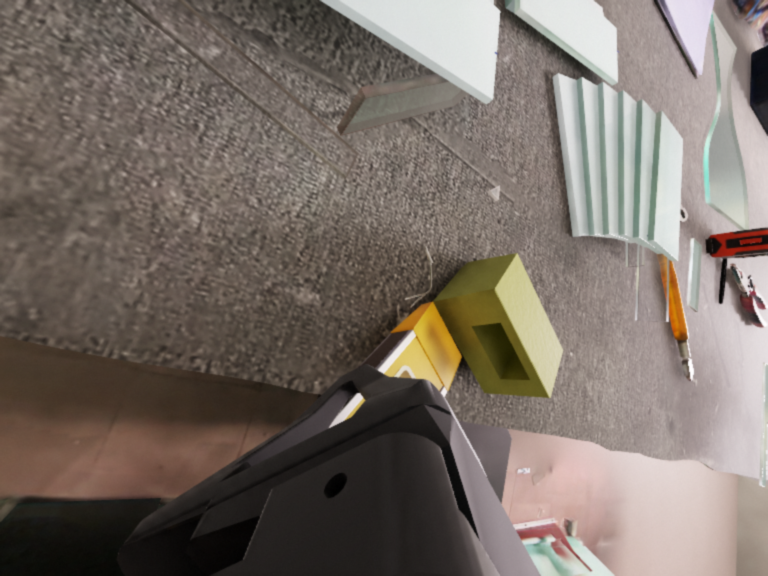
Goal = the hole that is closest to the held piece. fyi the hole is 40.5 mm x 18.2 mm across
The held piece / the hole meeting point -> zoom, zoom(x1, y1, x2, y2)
zoom(300, 190, 570, 460)
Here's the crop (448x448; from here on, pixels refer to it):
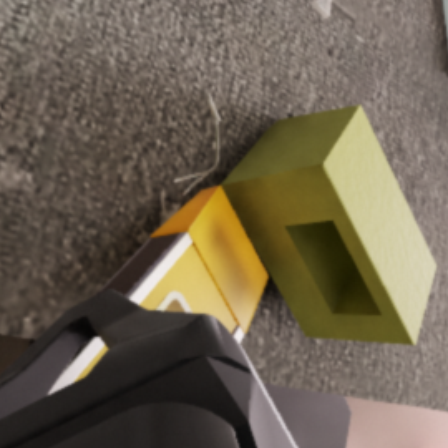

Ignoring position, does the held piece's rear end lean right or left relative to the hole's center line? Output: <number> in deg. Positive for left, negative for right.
0

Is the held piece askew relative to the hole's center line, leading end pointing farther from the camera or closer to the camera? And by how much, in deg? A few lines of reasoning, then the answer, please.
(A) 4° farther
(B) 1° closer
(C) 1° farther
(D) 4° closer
If it were straight, the held piece would be seen about 48° from end-on
It's seen about 44° from end-on
Its rear end leans 48 - 44 = 4° closer to the camera, so its leading end points farther from the camera
So: A

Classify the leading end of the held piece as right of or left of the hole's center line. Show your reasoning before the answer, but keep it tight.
Leading end at (236, 232), hole at (332, 270)
Gap along the axis ≈ 9.2 mm
Pushed straight in, it lands at (247, 217)
Its miss has a component of 100.2 px left
Scale that way ≈ 2.94 px/mm
Offset = 100.2 / 2.94 = 34.1 mm
So: left

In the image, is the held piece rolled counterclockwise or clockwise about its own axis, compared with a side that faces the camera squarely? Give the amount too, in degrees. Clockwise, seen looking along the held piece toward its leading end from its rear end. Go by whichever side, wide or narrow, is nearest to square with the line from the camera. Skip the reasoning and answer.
clockwise, 34°
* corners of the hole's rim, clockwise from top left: (284, 226), (332, 220), (382, 315), (332, 313)
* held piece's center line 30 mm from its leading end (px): (196, 285)
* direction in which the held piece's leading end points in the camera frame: [0.56, -0.45, 0.69]
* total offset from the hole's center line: 34.1 mm
